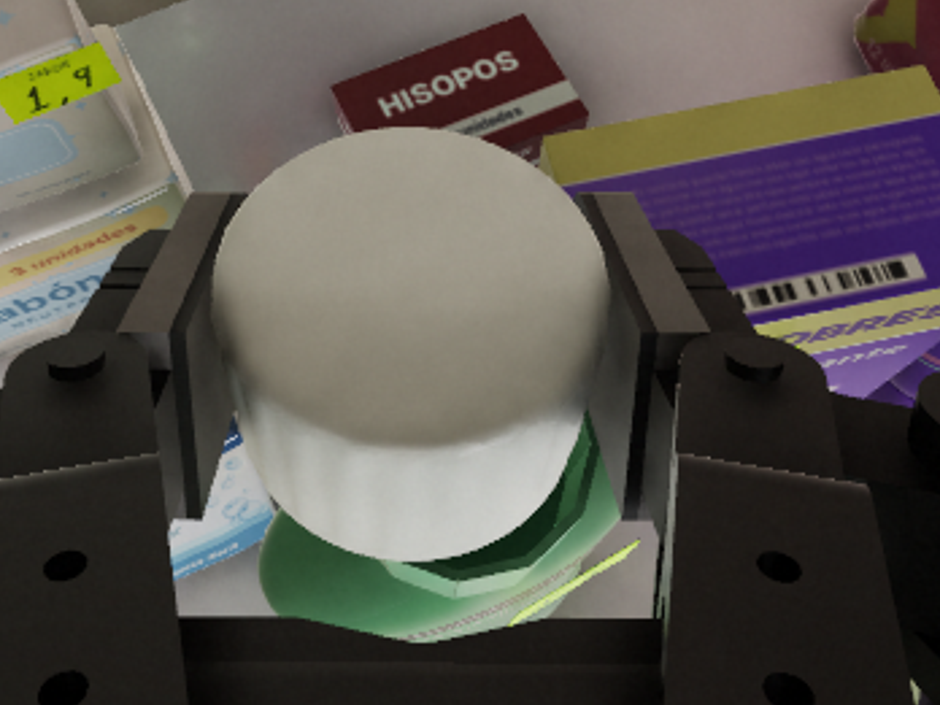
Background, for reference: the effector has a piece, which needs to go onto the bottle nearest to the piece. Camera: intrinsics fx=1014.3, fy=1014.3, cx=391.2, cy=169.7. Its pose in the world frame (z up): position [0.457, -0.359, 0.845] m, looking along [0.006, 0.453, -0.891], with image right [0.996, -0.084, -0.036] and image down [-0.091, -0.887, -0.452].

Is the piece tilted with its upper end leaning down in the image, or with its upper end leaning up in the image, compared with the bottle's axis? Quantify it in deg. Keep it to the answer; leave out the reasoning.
Up, 9 degrees

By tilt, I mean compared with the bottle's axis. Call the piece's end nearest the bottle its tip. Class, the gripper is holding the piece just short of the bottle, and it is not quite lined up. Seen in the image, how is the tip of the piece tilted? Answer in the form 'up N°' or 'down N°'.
down 9°

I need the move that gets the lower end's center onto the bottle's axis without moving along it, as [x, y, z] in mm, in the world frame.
[7.0, -3.3, 0.0]

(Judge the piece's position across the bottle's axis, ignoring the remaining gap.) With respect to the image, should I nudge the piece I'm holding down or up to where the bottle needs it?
down

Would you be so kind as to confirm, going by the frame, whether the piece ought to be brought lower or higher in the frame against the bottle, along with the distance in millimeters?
Lower, 2.7 mm

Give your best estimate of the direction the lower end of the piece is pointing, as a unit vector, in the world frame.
[-0.05, -0.16, -0.99]

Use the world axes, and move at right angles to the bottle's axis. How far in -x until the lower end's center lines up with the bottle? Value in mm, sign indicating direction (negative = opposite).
-7.0

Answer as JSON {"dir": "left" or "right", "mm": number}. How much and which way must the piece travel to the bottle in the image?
{"dir": "right", "mm": 7.2}

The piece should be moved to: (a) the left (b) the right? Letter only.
b

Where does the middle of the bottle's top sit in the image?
[462, 437]

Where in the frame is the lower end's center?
[408, 399]

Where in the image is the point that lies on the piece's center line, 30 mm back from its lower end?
[412, 284]

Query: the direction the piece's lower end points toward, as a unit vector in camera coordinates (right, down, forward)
[0.00, 0.59, 0.81]

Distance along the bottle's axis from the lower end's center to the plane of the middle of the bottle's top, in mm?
Unclear from nearly end-on: about 7 to 23 mm. A look from the side would help.

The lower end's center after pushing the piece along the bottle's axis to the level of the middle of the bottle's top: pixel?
[410, 417]

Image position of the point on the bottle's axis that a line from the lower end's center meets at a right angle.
[464, 420]
